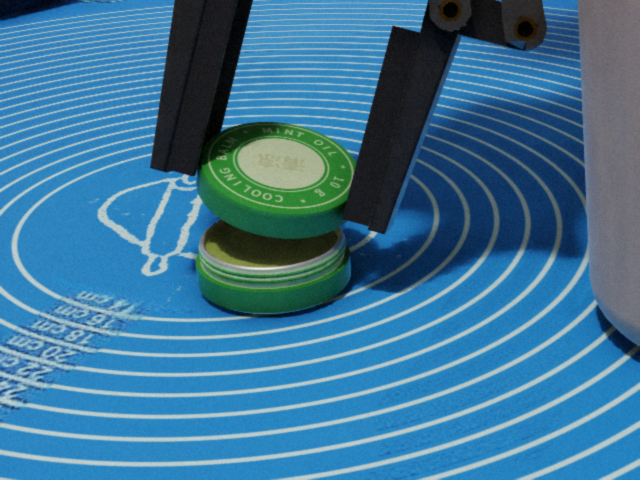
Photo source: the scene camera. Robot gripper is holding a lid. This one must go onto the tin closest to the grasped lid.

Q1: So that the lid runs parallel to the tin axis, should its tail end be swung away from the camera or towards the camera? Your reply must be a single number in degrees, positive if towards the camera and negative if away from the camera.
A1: -13

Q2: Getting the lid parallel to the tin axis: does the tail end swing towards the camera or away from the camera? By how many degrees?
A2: Away, 13 deg

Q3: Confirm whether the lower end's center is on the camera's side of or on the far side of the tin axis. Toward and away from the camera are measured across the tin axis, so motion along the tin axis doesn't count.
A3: Far side

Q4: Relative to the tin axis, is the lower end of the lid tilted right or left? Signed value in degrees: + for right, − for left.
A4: -10

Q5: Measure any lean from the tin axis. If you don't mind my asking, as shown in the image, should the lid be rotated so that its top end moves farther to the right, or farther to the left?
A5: Its top end should move 10° farther to the left.
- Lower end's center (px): (277,188)
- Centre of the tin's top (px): (271,236)
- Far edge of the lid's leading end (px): (277,143)
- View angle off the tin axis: 65 deg
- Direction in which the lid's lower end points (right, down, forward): [-0.15, 0.78, 0.60]
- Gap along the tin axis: 11.0 mm
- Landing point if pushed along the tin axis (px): (279,223)
